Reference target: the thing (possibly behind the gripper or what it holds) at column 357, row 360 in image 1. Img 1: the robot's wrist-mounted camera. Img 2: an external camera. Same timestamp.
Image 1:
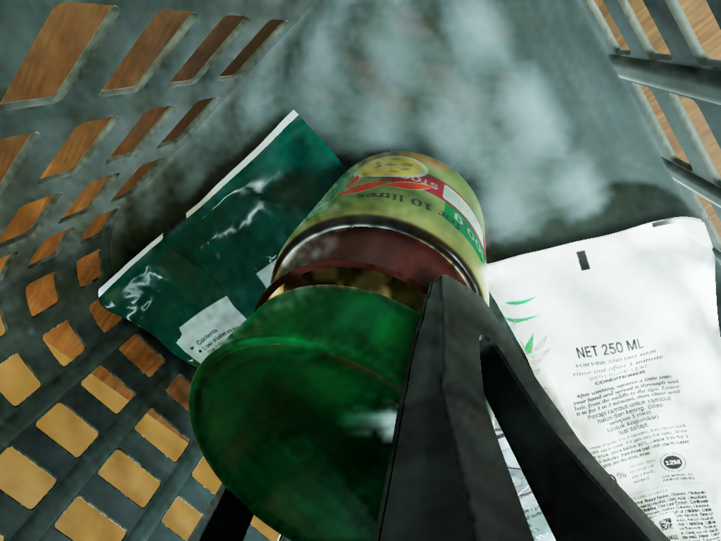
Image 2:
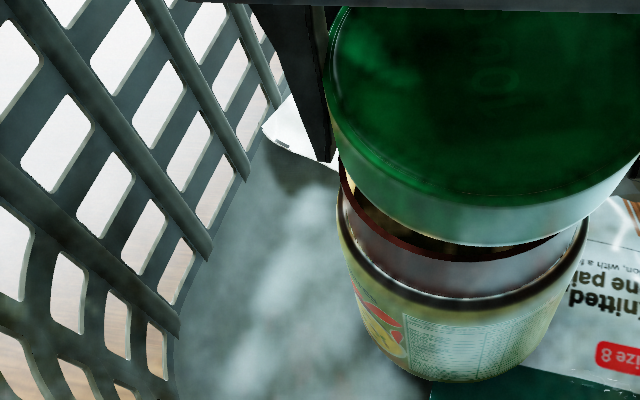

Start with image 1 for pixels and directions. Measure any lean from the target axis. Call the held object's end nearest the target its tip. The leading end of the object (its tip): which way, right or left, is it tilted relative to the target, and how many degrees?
Right, 8°

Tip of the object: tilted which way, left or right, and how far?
8° to the right

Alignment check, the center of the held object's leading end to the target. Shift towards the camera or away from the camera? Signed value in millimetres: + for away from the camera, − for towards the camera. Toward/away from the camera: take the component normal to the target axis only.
-5.0

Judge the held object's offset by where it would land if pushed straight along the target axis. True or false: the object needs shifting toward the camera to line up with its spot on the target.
True

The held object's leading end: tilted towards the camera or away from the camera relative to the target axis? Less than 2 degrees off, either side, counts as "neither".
neither

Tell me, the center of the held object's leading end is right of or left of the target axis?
right

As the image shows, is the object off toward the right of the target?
Yes
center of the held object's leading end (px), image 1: (355, 402)
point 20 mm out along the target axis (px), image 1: (337, 421)
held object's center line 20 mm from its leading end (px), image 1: (321, 468)
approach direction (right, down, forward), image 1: [0.22, -0.51, 0.83]
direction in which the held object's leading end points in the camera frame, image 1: [0.34, -0.45, 0.83]
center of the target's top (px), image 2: (461, 152)
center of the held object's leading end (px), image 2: (478, 111)
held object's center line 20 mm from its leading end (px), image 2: (488, 53)
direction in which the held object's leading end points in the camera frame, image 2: [0.13, 0.44, 0.89]
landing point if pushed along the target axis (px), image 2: (475, 137)
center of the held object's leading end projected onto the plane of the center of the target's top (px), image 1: (363, 376)
